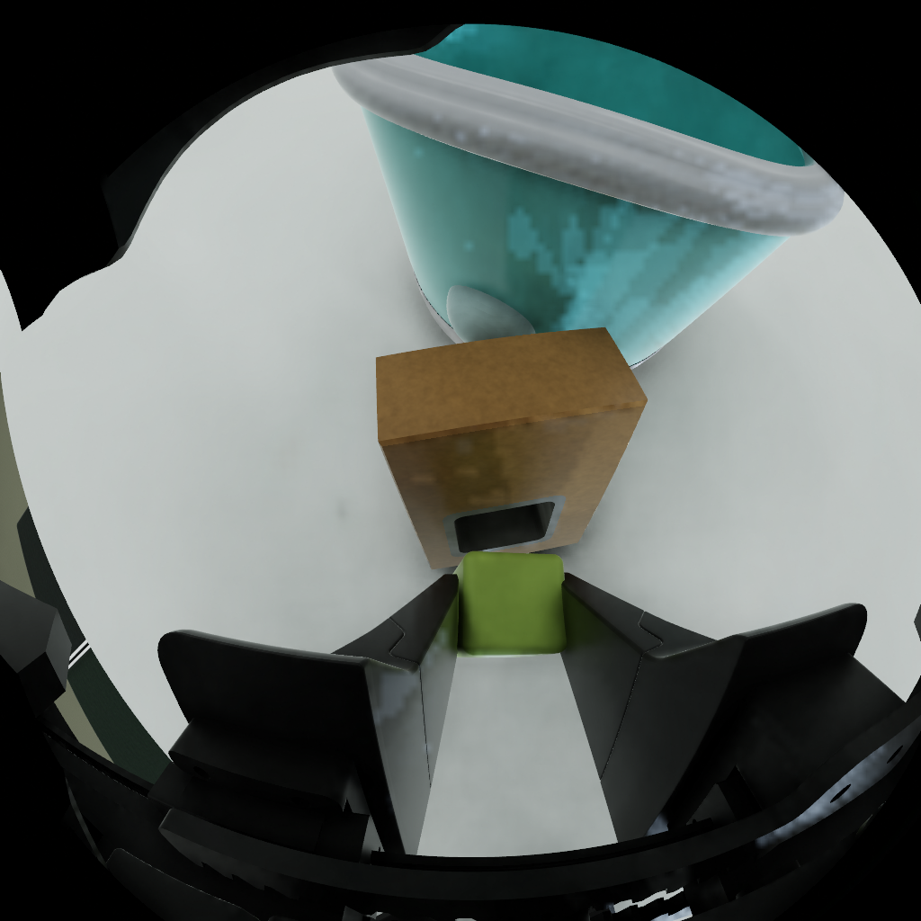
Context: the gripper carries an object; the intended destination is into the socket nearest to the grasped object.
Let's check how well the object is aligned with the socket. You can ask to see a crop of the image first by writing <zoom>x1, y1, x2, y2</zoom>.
<zoom>350, 440, 630, 720</zoom>
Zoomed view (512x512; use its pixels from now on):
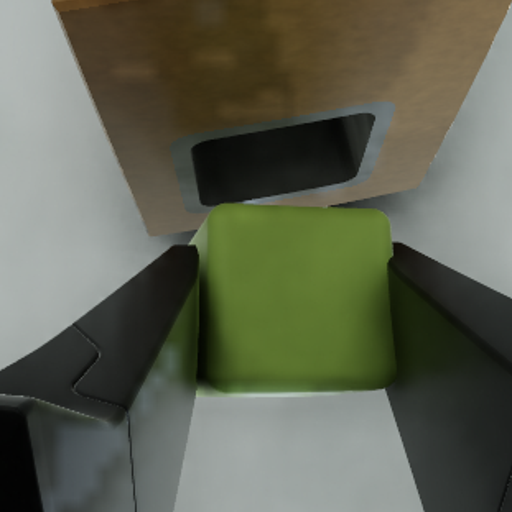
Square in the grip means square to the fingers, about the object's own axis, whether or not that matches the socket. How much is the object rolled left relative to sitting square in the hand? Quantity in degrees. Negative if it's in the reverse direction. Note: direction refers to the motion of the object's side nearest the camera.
-11
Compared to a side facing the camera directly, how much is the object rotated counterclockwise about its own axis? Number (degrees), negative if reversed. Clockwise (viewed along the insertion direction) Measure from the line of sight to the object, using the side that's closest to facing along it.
-16
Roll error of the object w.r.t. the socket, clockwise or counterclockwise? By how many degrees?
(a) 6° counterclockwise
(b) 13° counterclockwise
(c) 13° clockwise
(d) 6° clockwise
c
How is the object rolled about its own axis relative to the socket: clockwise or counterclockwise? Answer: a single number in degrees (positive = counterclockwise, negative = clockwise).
-13
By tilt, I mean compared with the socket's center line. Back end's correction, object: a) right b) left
a
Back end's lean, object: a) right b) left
b
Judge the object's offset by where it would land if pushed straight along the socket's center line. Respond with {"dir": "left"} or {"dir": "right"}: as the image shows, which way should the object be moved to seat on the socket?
{"dir": "right"}
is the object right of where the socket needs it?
no
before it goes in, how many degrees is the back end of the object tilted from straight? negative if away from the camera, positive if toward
-2°
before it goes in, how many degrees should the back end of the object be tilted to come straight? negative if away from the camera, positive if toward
+2°
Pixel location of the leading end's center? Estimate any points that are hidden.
[281, 225]
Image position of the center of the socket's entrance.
[281, 164]
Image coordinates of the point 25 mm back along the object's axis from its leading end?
[284, 387]
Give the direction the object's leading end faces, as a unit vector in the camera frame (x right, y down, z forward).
[0.01, -0.87, 0.49]
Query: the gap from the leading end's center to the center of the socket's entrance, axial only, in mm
10 mm
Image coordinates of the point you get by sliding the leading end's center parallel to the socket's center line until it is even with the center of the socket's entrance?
[269, 167]
